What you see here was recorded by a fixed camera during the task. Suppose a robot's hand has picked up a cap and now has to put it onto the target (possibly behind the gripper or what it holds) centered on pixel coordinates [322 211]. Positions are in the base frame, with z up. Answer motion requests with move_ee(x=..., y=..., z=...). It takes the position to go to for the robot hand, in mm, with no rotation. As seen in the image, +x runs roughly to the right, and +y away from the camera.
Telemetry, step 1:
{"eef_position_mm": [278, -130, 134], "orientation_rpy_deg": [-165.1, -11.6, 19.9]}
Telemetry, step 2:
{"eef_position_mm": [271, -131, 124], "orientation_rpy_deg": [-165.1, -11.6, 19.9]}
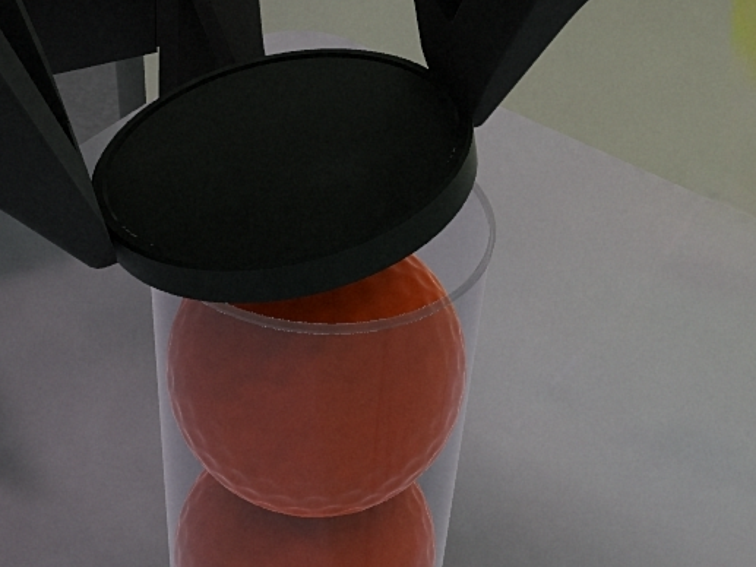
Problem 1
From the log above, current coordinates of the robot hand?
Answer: [271, -131, 124]
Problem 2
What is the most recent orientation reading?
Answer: [-165.1, -11.6, 19.9]
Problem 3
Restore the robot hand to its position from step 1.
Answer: move_ee(x=278, y=-130, z=134)
